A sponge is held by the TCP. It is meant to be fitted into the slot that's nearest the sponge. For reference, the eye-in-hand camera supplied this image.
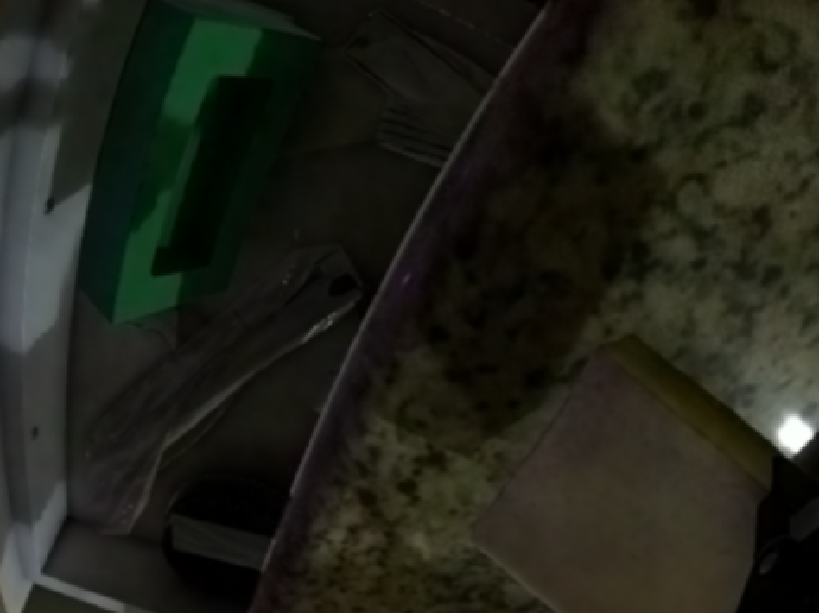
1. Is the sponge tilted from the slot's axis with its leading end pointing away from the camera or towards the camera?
Away
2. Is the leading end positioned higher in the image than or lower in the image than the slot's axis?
Higher
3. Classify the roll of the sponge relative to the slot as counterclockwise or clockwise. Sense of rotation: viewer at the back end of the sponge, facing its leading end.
Counterclockwise
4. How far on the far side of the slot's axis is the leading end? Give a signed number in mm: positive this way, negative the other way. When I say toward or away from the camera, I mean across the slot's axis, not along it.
-5.0
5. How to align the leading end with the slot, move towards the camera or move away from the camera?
Away
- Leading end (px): (541, 439)
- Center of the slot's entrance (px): (206, 179)
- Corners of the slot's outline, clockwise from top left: (210, 73), (277, 79), (208, 266), (148, 280)
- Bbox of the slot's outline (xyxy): [148, 73, 277, 280]
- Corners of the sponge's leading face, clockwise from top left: (594, 346), (627, 325), (504, 504), (465, 540)
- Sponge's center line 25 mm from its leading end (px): (616, 501)
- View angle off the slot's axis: 46 degrees
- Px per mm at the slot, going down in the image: 3.0
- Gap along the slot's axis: 144.1 mm
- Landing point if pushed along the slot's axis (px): (202, 170)
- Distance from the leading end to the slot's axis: 5.3 mm
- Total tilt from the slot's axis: 4 degrees
